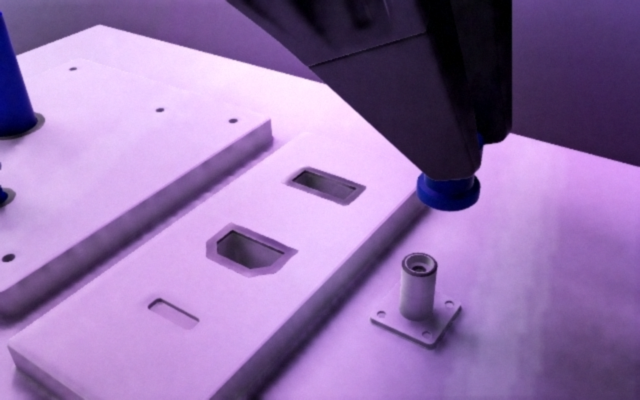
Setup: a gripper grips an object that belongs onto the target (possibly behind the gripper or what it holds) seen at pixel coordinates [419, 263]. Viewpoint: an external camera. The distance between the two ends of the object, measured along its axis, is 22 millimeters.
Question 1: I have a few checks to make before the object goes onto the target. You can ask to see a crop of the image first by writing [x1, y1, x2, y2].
[360, 120, 510, 270]
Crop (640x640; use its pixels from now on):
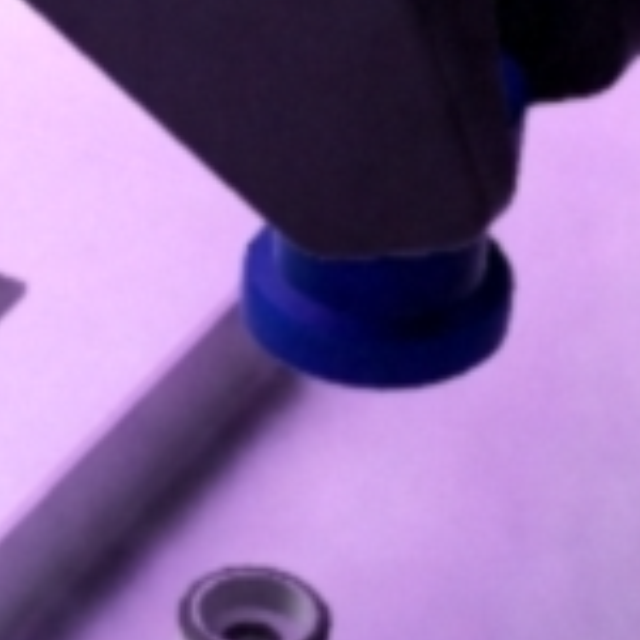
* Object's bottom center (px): [373, 316]
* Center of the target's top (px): [254, 610]
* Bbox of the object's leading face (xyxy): [239, 240, 509, 397]
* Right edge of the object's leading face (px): [511, 327]
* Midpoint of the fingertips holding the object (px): [471, 158]
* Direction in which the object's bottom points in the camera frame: [0.04, 0.80, 0.59]
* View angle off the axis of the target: 50 deg
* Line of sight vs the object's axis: 54 deg
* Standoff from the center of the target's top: 0.0145 m
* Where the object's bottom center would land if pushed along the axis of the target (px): [351, 525]
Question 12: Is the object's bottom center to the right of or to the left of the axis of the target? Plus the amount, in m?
Right, 0.0049 m
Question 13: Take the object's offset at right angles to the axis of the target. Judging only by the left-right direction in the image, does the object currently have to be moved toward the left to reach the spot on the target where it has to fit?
Yes
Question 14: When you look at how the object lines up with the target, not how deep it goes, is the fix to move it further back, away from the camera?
No
